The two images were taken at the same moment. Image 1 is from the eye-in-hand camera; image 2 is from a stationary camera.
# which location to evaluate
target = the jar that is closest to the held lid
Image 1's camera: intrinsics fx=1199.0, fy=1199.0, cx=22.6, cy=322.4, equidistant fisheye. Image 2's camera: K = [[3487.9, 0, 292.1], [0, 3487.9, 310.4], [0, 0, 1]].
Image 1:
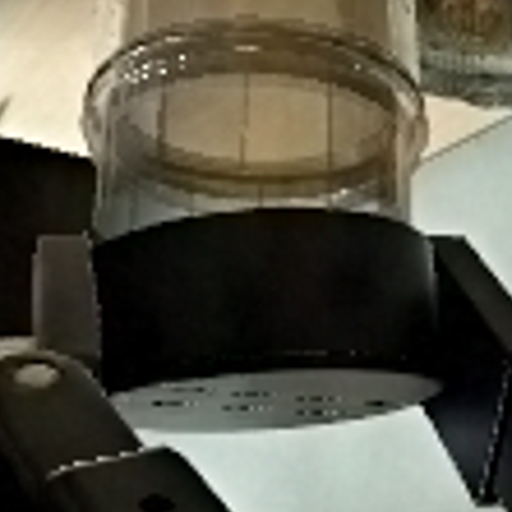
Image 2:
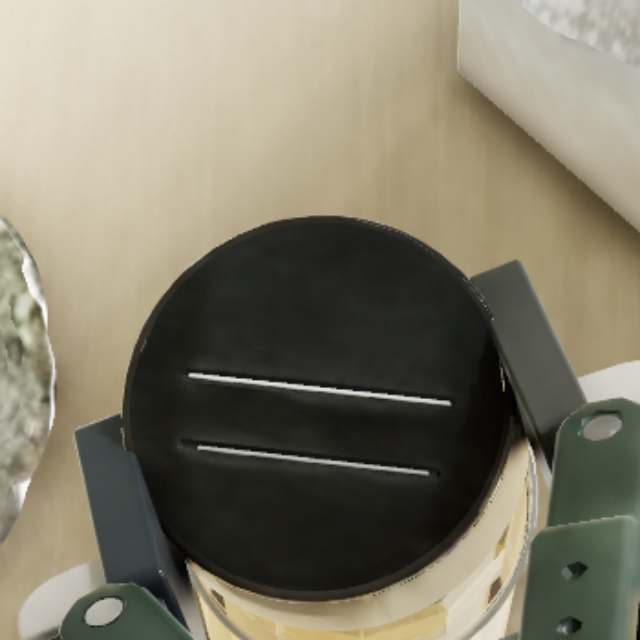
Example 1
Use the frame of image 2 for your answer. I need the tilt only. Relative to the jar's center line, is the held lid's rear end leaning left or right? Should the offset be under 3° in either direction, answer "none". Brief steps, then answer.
Leading end at [336, 440]
10 mm back along its center line: [326, 422]
If it were straight, that would be at [336, 421]
The difference has a component of 9.4 px left
At about 7.94 px/mm, that's 9.4 / 7.94 = 1.2 mm
Its rear end leans asin(1.2 / 10) = 7° that way, so its leading end points right
=> left

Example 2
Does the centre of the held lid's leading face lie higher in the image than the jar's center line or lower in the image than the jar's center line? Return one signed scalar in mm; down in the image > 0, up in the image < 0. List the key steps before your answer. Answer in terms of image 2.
Leading end at [336, 440], jar at [353, 471]
Gap along the axis ≈ 3.4 mm
Pushed straight on, it lands at [337, 446]
Its miss has a component of 25.0 px up in the image
Scale that way ≈ 7.52 px/mm
Offset = 25.0 / 7.52 = 3.3 mm
=> -3.3
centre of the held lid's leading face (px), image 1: [252, 264]
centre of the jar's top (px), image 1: [251, 231]
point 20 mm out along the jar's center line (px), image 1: [246, 374]
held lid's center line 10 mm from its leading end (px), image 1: [257, 335]
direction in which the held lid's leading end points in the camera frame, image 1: [-0.02, -0.97, 0.24]
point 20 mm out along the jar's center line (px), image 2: [353, 434]
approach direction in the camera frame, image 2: [0.02, 0.27, 0.96]
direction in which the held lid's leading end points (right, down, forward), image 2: [0.14, 0.26, 0.96]
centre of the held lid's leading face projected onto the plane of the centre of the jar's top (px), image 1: [253, 241]
